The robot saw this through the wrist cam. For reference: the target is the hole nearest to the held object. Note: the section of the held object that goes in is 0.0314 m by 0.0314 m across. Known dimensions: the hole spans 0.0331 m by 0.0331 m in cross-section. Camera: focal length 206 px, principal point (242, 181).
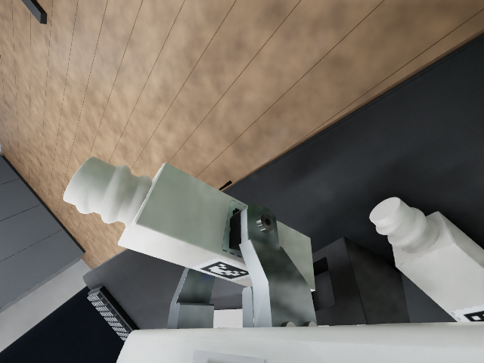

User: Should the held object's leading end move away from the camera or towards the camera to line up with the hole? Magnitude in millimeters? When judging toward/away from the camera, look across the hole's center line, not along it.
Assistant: 12.7 mm away

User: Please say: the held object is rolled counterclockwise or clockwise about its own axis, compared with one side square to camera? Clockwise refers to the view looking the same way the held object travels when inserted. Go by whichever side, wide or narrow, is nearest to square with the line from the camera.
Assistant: counterclockwise

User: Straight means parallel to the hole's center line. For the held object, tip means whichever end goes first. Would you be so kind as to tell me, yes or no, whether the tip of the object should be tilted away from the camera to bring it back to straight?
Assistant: No

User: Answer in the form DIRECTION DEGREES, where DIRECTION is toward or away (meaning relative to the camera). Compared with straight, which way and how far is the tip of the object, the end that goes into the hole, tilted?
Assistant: away 10

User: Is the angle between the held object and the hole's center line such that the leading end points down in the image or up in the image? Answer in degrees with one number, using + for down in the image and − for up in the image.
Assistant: -1

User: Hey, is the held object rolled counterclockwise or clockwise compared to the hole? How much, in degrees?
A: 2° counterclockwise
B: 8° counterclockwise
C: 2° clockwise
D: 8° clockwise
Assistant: D
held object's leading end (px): (293, 267)
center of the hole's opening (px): (313, 285)
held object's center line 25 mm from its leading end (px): (264, 255)
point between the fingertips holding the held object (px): (226, 226)
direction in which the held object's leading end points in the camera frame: [0.79, 0.46, 0.40]
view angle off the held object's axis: 45°
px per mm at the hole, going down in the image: 1.5
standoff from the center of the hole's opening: 29.6 mm
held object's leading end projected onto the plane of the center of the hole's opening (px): (328, 282)
